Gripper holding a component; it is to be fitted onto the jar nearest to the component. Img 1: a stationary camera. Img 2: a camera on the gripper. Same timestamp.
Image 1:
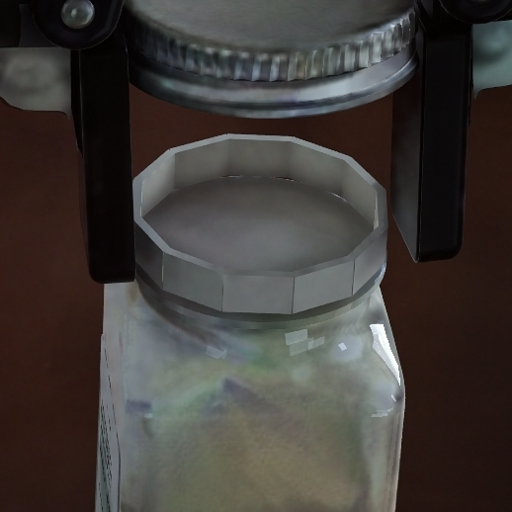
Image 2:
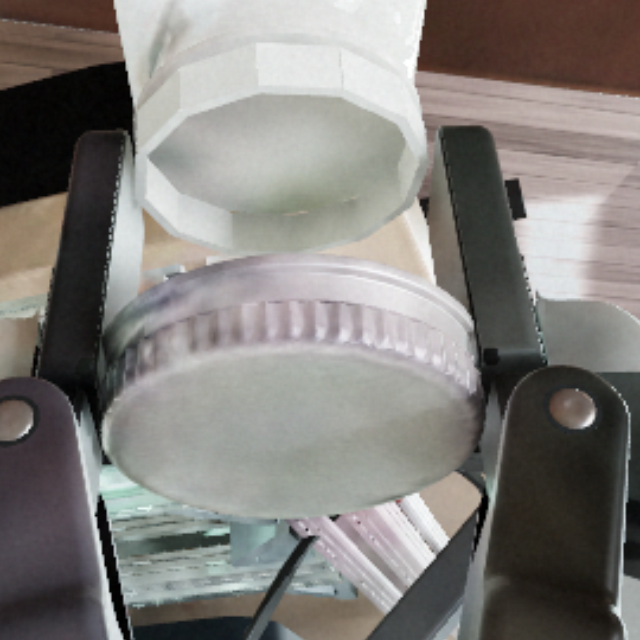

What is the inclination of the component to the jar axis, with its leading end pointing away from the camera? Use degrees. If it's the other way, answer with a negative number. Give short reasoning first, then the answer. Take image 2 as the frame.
If it were straight, the component would be seen about 65° from end-on
It's seen about 59° from end-on
Its rear end leans 65 - 59 = 6° towards the camera, so its leading end points away from the camera
Final answer: 6
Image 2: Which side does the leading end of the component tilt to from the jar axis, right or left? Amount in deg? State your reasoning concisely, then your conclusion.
Leading end at (288, 364)
10 mm back along its center line: (292, 443)
If it were straight, that would be at (293, 446)
The difference has a component of 0.7 px left
At about 9.03 px/mm, that's 0.7 / 9.03 = 0.1 mm
Its rear end leans asin(0.1 / 10) = 1° that way, so its leading end points right
Final answer: right, 1 degree
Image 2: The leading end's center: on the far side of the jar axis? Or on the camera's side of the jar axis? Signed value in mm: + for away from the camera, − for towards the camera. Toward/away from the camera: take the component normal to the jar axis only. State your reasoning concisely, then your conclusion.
Image 2: leading end at (288, 364), jar at (280, 181)
Image 1: leading end at (265, 50), jar at (259, 202)
Let g be the gap along the axis, d the offset away from image 2's camera, and s the offset to the right in image 2
s ≈ -0.3 mm
In image 2 it looks 21.3 mm out along the axis: 0.82 g + 0.58 d = 21.3
In image 1 it looks 21.5 mm out along the axis: 0.83 g - 0.54 d + 0.1 s = 21.5
Solving: g = 26.0 mm, d = 0.0 mm
Final answer: 0.0
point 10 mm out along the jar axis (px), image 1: (262, 145)
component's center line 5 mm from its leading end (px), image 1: (266, 18)
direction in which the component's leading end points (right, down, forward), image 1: [0.00, 0.87, 0.50]
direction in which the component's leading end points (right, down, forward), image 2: [-0.03, -0.78, 0.63]
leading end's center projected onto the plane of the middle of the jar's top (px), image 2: (278, 182)
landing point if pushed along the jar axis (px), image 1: (257, 203)
